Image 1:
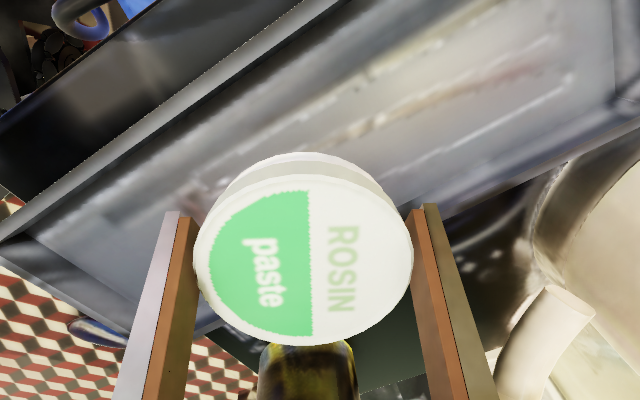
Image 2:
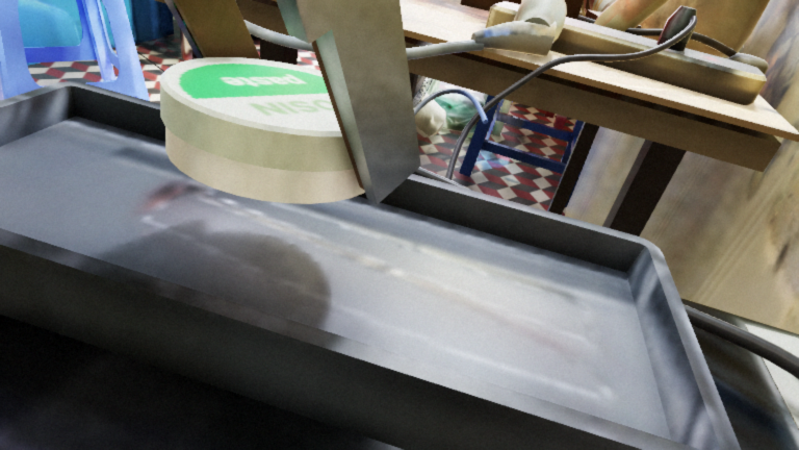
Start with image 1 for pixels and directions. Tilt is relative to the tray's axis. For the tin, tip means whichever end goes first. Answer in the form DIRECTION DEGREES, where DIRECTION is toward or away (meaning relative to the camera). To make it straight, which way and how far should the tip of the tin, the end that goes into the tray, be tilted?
toward 5
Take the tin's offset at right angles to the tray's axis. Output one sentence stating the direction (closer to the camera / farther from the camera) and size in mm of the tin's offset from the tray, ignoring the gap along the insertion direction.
The tin is 7.2 mm farther from the camera.
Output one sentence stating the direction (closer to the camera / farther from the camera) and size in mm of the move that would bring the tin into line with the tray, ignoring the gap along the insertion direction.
Move it 7.2 mm closer to the camera.
